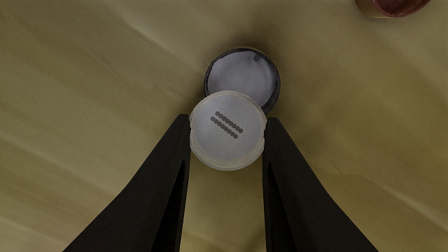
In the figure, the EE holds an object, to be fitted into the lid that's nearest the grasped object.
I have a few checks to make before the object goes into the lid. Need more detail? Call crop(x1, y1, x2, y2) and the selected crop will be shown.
crop(120, 20, 310, 210)
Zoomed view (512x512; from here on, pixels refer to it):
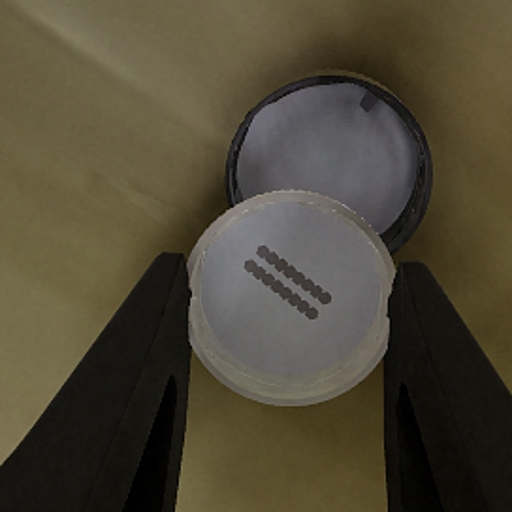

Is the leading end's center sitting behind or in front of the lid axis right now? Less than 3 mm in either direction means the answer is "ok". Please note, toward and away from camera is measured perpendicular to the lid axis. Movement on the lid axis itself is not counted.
behind

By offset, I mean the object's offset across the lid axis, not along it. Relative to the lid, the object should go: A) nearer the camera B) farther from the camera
A

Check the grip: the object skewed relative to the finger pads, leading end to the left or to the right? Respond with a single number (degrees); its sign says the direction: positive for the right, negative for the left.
0.4

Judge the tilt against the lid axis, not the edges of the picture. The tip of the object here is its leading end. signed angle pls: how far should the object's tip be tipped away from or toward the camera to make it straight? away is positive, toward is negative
-14.4°

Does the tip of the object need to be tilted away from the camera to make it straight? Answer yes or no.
no

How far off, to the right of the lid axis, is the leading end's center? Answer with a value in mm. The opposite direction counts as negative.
-7

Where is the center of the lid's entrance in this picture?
(327,185)

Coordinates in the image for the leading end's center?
(290,287)

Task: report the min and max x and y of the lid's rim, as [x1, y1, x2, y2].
[229, 81, 426, 274]

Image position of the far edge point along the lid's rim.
(327,274)

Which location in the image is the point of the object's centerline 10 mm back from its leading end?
(289,302)

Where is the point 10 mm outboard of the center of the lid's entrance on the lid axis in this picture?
(329,200)

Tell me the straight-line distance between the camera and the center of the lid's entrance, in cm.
12.2 cm

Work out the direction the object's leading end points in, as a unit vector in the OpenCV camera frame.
[0.02, -0.20, 0.98]

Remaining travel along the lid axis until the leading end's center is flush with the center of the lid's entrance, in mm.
37 mm

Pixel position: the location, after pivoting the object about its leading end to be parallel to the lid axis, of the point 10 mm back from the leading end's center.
(287,319)

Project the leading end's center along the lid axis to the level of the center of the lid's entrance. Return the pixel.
(295,210)
